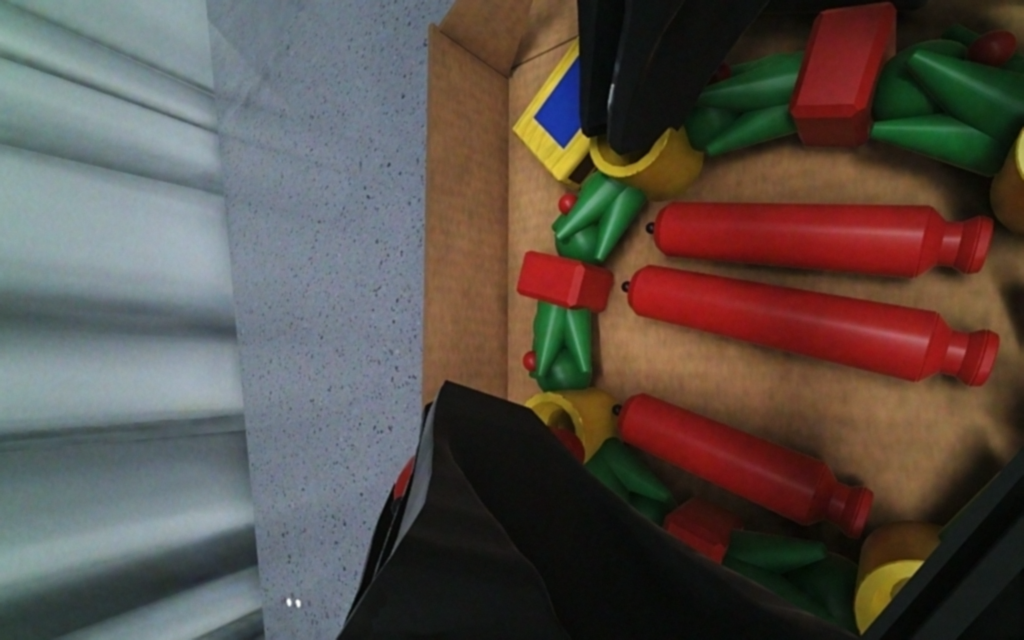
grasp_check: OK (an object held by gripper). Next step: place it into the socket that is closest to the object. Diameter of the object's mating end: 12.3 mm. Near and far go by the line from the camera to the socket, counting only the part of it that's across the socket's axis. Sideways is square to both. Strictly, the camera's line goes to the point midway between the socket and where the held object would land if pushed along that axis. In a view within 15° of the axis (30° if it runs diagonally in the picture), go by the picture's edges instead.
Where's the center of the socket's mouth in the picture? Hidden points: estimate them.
(548, 433)
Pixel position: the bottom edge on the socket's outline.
(557, 465)
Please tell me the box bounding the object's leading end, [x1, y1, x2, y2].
[546, 428, 587, 475]
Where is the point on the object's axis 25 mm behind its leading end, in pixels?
(511, 470)
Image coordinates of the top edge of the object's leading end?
(559, 428)
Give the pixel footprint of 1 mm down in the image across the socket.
3.5
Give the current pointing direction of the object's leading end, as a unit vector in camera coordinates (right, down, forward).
[0.58, 0.07, 0.81]
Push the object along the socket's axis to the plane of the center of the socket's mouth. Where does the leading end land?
(584, 446)
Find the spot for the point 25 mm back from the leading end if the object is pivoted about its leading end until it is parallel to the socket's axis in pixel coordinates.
(505, 469)
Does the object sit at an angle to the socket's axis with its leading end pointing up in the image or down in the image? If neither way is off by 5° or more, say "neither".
neither
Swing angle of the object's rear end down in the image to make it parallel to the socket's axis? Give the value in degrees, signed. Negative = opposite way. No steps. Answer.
-1
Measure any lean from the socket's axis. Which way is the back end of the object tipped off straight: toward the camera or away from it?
The back end is tipped toward the camera.
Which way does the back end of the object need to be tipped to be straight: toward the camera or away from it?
The back end needs to be tipped away from the camera.
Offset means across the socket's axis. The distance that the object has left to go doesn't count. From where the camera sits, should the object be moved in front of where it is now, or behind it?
behind
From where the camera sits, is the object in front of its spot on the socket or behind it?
in front
